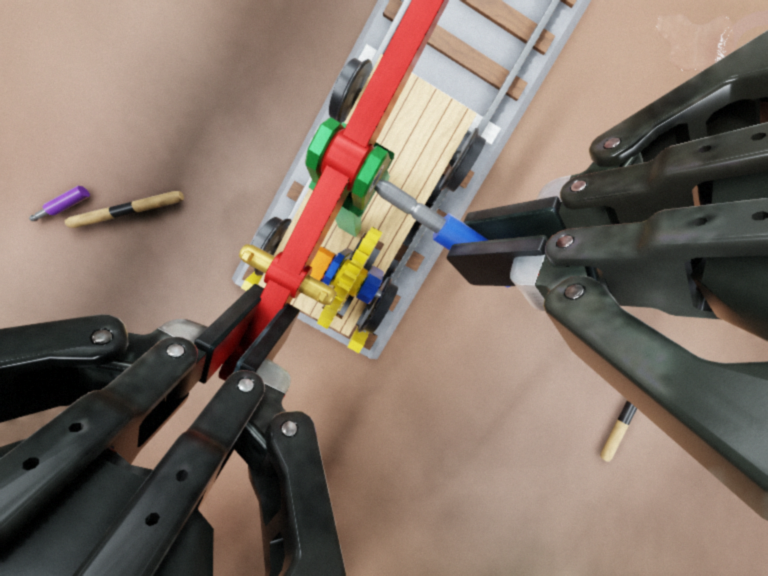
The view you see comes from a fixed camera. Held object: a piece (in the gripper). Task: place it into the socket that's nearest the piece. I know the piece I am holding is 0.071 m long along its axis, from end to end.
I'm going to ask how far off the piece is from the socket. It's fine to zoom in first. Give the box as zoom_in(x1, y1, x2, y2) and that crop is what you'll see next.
zoom_in(340, 150, 450, 260)
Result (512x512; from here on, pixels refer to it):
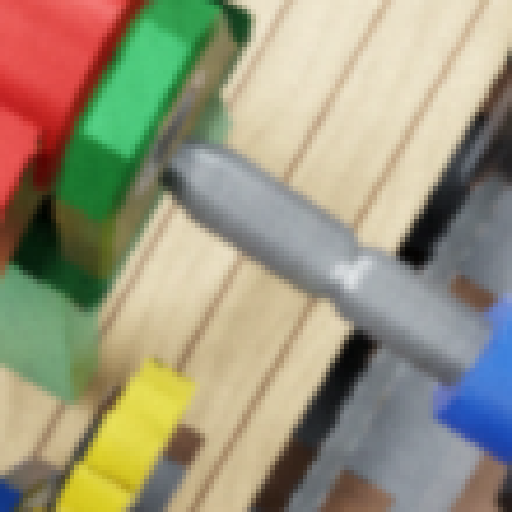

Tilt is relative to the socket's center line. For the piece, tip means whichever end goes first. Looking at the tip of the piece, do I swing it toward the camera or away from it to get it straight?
Away

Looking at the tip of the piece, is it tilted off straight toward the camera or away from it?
Toward

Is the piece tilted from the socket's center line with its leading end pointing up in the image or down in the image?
Up

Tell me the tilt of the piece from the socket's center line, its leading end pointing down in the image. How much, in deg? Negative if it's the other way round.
-3

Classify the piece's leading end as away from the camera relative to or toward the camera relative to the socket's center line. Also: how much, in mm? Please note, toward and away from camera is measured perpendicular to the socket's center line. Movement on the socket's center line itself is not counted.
Can't tell exactly from this view: somewhere between 8.0 mm toward and 9.0 mm away. I'd look again from closer, or from another side.
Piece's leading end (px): (171, 157)
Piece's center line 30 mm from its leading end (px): (456, 346)
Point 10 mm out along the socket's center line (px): (269, 192)
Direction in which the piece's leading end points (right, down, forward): [-0.84, -0.51, -0.18]
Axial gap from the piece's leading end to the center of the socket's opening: 1.2 mm
